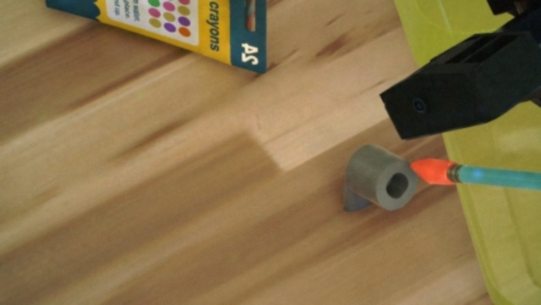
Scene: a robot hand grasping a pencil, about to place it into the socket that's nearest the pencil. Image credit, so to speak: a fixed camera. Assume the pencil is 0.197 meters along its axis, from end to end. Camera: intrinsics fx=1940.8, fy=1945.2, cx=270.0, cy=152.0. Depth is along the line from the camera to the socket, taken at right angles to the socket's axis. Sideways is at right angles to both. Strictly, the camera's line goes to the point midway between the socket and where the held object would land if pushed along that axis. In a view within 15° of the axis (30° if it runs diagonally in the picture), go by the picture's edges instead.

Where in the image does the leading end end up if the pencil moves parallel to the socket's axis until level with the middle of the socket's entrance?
(407, 165)
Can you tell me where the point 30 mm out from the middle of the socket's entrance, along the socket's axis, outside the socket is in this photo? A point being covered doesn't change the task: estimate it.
(440, 209)
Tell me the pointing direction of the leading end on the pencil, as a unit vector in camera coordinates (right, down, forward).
[-0.61, -0.06, 0.79]
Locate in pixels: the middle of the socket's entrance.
(397, 185)
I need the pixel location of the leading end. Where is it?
(416, 169)
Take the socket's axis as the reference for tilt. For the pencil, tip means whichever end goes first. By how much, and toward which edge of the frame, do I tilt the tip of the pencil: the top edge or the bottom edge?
15° toward the top edge
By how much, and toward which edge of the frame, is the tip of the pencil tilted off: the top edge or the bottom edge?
15° toward the bottom edge
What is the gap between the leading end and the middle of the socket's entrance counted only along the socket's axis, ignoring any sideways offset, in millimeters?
6 mm
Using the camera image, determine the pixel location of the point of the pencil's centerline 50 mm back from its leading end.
(497, 177)
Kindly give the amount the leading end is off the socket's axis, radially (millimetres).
10 mm
